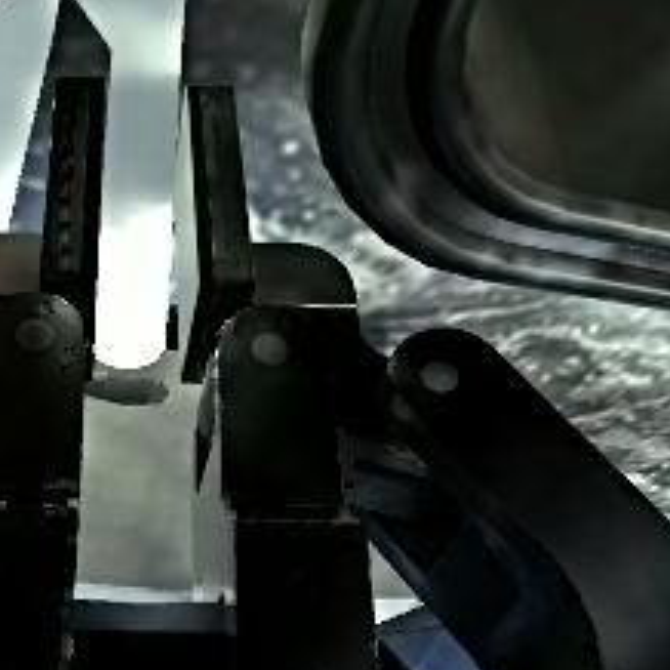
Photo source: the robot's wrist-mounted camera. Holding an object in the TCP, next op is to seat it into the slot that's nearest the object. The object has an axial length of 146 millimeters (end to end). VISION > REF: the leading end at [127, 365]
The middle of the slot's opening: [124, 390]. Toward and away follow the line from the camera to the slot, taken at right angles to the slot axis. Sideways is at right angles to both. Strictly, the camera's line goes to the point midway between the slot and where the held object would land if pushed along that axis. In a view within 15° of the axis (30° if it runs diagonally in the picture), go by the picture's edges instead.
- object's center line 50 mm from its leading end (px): [133, 154]
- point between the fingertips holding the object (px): [139, 123]
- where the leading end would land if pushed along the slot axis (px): [114, 387]
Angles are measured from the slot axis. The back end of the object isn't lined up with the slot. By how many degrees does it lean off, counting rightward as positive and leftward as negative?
-16°
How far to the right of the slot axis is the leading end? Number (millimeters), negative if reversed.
-1.7
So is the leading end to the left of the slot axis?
yes
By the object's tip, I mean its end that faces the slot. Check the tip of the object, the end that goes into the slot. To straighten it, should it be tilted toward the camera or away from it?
Away from it
